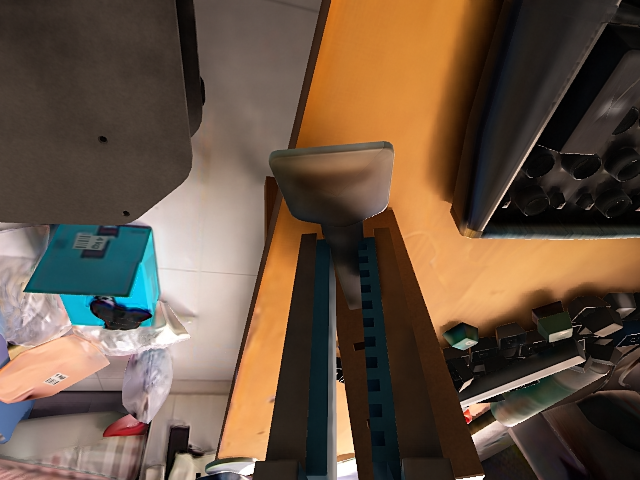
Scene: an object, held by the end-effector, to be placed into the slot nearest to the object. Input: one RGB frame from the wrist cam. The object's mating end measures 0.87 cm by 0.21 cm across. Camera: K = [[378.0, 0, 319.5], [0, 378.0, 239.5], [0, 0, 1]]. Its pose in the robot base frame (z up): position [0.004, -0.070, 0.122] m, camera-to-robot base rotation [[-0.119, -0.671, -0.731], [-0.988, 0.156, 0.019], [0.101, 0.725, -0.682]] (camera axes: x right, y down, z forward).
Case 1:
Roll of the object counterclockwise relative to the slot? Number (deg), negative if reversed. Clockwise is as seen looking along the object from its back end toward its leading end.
-7
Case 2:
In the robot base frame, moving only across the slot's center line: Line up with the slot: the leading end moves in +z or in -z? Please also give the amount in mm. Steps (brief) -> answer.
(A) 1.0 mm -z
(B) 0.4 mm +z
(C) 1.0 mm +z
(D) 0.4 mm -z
Move right ≈ 0.7 mm, along [0.06, -1.00, 0.01]
Move away from the camera ≈ -1.0 mm, along [0.00, -0.01, -1.00]
z: 0.7 × 0.01 + -1.0 × -1.0 = 1.0 mm
Answer: C
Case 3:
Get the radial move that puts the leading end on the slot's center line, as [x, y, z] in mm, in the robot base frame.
[0.0, -0.7, 1.0]
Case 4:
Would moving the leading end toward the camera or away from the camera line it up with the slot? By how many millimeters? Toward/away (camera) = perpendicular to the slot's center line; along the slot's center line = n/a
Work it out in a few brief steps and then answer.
Leading end at [357, 307], slot at [367, 344]
Gap along the axis ≈ 22.7 mm
Pushed straight in, it lands at [364, 342]
Its miss has a component of 2.8 px away from the camera
Scale that way ≈ 2.73 px/mm
Offset = 2.8 / 2.73 = 1.0 mm
Answer: toward, 1.0 mm
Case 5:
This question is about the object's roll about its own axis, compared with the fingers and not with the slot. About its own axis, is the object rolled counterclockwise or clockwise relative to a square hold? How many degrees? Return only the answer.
0°
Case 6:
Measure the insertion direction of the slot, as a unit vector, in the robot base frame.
[-1.00, -0.06, 0.00]
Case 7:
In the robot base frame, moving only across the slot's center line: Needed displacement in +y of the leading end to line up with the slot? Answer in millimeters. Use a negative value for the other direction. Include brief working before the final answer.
Move right ≈ 0.7 mm, along [0.06, -1.00, 0.01]
Move away from the camera ≈ -1.0 mm, along [0.00, -0.01, -1.00]
y: 0.7 × -1.0 + -1.0 × -0.01 = -0.7 mm
Answer: -0.7
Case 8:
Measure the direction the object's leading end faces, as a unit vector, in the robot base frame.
[-1.00, -0.05, -0.08]
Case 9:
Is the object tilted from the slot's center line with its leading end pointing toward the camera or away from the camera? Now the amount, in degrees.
away, 4°
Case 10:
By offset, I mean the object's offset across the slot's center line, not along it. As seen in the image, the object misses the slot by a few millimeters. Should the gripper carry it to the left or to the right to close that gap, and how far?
To the right, 0.7 mm
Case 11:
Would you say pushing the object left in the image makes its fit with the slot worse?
Yes
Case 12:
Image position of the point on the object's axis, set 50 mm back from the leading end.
[337, 186]
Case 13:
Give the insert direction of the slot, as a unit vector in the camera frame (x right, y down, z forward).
[0.17, 0.66, 0.73]
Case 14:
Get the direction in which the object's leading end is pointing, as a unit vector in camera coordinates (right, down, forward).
[0.16, 0.61, 0.78]
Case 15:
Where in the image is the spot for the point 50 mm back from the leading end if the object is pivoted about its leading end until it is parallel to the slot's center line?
[332, 174]
